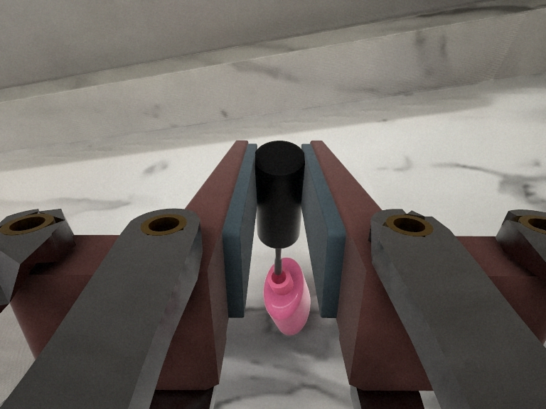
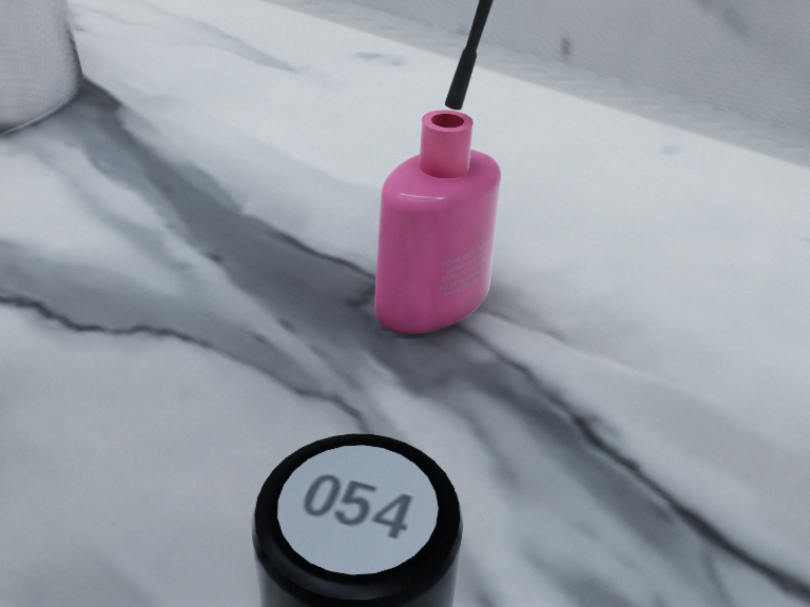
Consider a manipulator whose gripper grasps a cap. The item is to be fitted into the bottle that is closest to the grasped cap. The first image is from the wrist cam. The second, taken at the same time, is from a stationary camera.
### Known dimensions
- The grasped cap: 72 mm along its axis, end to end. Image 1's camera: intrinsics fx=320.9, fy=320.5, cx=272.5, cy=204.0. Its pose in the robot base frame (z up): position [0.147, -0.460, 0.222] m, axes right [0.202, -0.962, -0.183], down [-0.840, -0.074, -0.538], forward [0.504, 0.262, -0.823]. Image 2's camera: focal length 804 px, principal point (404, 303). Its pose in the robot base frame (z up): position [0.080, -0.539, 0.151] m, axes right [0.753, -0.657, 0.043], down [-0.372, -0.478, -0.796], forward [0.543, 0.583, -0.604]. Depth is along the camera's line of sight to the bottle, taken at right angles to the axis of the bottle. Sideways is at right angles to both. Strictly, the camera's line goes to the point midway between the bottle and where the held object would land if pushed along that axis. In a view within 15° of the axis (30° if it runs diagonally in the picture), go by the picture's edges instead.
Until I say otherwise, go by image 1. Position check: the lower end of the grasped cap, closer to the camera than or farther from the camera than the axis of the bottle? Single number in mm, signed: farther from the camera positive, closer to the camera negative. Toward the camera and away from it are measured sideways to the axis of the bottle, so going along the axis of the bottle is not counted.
1
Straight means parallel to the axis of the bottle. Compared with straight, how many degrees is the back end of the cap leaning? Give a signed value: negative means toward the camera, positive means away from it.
+2°
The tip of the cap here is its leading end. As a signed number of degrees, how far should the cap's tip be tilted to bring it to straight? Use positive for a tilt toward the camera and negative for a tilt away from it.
-2°
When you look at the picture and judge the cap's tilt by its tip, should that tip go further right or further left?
The tip should go further right.
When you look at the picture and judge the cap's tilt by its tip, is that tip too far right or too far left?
The tip is too far left.
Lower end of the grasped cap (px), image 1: (278, 271)
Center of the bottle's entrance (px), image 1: (278, 276)
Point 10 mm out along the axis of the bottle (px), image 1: (274, 268)
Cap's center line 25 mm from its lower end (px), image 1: (278, 242)
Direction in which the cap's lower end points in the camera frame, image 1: [0.01, 0.63, 0.77]
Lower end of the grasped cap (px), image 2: (453, 105)
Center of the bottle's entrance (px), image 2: (447, 120)
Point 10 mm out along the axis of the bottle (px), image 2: (451, 75)
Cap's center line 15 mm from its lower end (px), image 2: (474, 38)
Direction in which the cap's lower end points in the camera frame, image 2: [-0.25, 0.76, 0.60]
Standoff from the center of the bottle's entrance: 3 mm
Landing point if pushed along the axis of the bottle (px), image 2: (452, 118)
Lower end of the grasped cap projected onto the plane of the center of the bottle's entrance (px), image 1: (279, 273)
